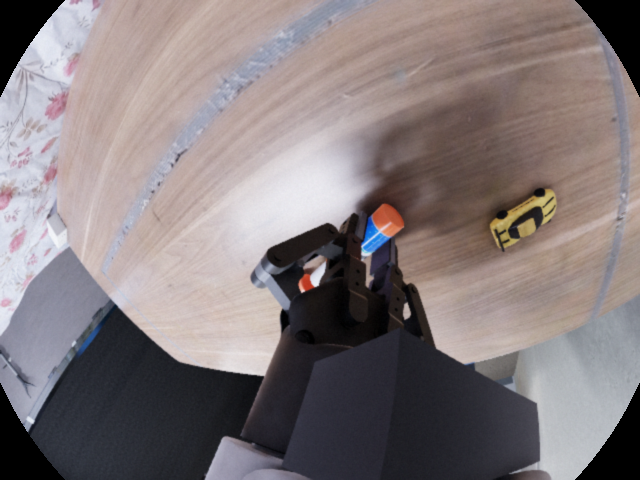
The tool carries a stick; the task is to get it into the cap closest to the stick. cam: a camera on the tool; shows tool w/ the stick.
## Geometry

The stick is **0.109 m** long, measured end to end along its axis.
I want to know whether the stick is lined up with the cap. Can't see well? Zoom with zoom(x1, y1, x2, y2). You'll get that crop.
zoom(240, 230, 340, 330)
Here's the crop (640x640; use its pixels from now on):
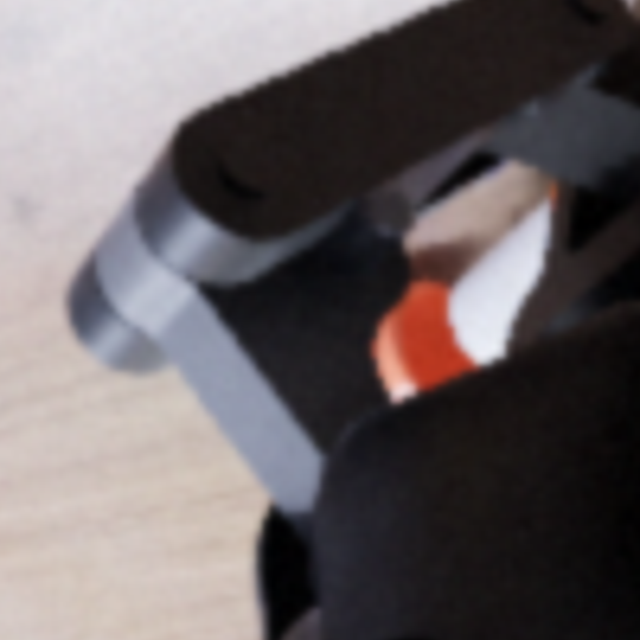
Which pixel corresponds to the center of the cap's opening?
[447, 348]
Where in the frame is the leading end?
[503, 325]
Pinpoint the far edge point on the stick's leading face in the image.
[543, 305]
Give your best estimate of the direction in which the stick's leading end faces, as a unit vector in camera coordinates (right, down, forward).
[-0.53, 0.57, 0.63]
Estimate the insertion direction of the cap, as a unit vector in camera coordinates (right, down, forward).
[-0.72, 0.44, 0.55]
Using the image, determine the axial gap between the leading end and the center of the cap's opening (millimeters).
15.3 mm
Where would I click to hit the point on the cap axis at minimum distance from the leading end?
[511, 317]
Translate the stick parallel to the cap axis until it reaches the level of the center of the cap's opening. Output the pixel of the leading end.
[438, 356]
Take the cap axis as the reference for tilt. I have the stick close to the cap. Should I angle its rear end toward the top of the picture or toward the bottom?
Bottom
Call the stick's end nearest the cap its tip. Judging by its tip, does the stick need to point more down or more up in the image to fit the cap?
up
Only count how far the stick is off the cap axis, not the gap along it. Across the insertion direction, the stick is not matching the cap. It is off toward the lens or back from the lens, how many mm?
Toward the lens, 2.9 mm.
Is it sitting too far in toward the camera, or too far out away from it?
Too far in toward the camera
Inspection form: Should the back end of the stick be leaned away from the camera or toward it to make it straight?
The back end should be leaned 9° away from the camera.
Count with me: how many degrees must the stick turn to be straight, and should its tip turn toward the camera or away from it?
9 degrees, toward the camera.
